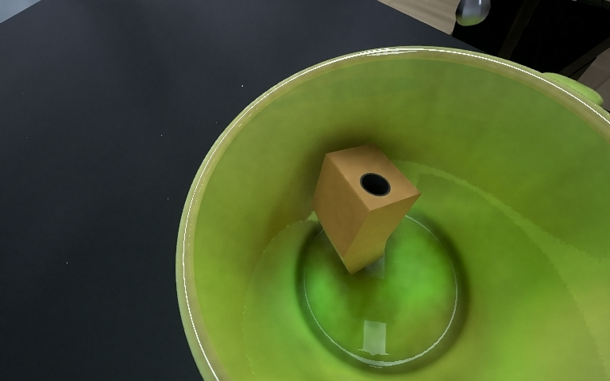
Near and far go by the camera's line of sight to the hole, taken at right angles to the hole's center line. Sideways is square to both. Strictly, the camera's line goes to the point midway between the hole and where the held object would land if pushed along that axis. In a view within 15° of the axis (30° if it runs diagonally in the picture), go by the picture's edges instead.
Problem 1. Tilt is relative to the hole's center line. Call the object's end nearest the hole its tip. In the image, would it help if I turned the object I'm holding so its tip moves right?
No

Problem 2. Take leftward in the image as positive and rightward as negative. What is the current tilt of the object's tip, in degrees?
-23°

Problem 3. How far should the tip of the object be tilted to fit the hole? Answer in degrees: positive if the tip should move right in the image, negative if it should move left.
-23°

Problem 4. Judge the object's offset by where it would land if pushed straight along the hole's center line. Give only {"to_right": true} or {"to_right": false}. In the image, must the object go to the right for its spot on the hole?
{"to_right": false}

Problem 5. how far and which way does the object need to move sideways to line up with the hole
1.6 mm left

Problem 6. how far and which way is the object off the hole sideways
1.6 mm right
